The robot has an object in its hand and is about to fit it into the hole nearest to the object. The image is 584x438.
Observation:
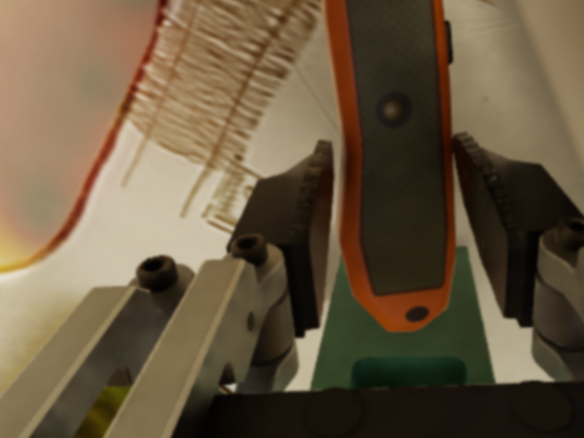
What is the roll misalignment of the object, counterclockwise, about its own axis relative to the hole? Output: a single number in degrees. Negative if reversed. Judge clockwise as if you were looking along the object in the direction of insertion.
15
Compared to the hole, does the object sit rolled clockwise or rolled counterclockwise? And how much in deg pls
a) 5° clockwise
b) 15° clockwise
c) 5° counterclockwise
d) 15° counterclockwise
d
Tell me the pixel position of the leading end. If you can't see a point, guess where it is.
(404, 320)
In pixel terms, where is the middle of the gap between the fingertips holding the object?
(392, 154)
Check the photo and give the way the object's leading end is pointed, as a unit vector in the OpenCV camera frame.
[0.10, 0.95, 0.29]
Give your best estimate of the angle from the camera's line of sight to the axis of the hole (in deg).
44
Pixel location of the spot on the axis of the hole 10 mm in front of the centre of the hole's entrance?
(406, 358)
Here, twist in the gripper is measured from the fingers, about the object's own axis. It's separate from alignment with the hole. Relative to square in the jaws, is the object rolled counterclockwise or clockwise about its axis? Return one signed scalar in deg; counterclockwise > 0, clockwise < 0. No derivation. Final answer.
10
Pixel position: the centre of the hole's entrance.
(408, 383)
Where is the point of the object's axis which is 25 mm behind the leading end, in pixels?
(398, 249)
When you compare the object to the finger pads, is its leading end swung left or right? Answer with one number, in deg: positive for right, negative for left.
2
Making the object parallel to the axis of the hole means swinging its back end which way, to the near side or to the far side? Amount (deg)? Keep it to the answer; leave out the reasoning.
2° to the near side
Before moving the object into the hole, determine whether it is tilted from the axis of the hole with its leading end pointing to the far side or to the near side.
Near side
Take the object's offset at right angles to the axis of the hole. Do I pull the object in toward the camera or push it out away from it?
Pull it in toward the camera, 5.8 mm.
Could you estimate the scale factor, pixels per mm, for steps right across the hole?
3.2
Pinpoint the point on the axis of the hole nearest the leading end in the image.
(404, 333)
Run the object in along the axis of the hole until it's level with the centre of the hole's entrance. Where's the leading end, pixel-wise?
(408, 369)
